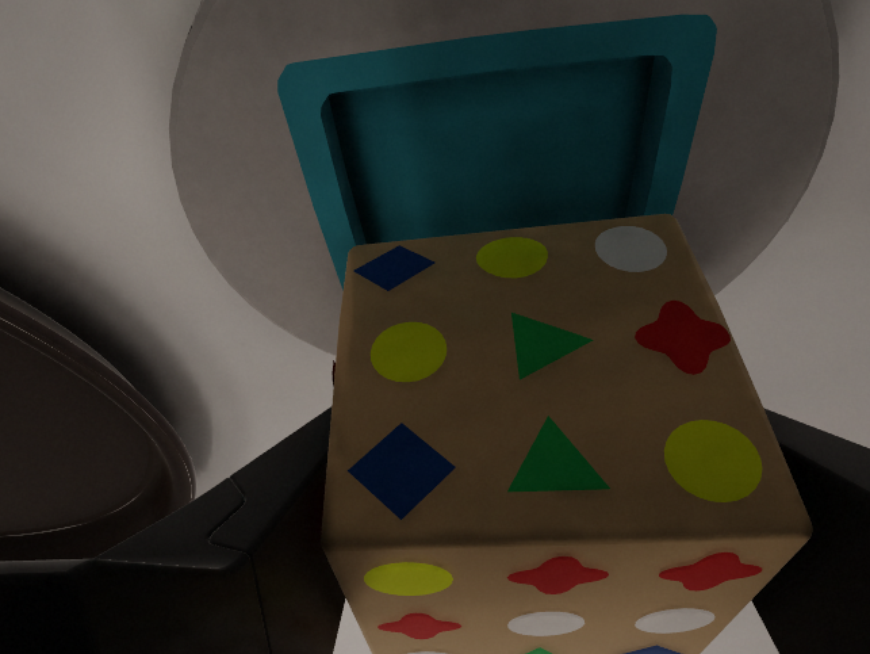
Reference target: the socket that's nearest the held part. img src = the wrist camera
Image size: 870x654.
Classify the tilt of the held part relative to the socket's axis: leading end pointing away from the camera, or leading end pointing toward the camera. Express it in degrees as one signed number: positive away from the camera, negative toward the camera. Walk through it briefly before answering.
Leading end at [512, 334]
50 mm back along its center line: [541, 578]
If it were straight, that would be at [548, 587]
The difference has a component of 7.8 px toward the camera
At about 1.8 px/mm, that's 7.8 / 1.8 = 4.3 mm
Its tail end leans asin(4.3 / 50) = 5° that way, so its leading end points away from the camera
Answer: 5
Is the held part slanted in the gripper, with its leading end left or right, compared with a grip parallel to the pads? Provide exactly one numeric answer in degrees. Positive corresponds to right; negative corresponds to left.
0
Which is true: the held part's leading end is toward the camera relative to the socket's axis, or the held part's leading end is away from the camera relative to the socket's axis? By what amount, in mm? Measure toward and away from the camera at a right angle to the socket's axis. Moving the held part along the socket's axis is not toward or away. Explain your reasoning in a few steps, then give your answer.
Leading end at [512, 334], socket at [497, 212]
Gap along the axis ≈ 16.7 mm
Pushed straight in, it lands at [503, 274]
Its miss has a component of 61.6 px away from the camera
Scale that way ≈ 3.43 px/mm
Offset = 61.6 / 3.43 = 18.0 mm
Answer: away, 18.0 mm
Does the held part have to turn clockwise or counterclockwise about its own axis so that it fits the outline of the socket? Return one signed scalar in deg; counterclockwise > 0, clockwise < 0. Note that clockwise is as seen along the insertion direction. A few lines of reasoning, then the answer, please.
Across its leading end, its midline runs from [378, 345] to [651, 322]
Matched to the socket, that would run from [378, 345] to [651, 321]
So it's rolled about 0°
Answer: 0
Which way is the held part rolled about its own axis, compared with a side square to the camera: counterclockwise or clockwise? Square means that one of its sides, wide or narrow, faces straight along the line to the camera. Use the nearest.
clockwise
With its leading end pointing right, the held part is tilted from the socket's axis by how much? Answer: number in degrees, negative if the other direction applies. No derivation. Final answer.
1
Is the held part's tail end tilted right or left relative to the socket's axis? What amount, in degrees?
left, 1°
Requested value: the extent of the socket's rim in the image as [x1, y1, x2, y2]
[308, 45, 679, 321]
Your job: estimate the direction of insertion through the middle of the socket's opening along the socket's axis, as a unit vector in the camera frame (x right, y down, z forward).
[-0.04, -0.80, 0.59]
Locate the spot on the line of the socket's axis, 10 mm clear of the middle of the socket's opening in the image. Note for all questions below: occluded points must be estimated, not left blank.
[502, 248]
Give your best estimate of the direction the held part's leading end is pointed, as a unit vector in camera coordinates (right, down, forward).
[-0.01, -0.75, 0.66]
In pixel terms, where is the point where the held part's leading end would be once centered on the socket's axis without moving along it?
[506, 274]
